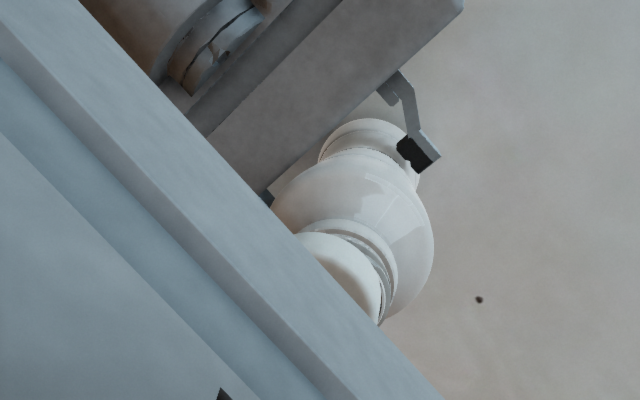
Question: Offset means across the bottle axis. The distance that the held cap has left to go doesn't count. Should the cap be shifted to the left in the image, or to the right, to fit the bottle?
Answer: It should be shifted to the right.
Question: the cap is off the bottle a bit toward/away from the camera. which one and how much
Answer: toward, 2.7 mm
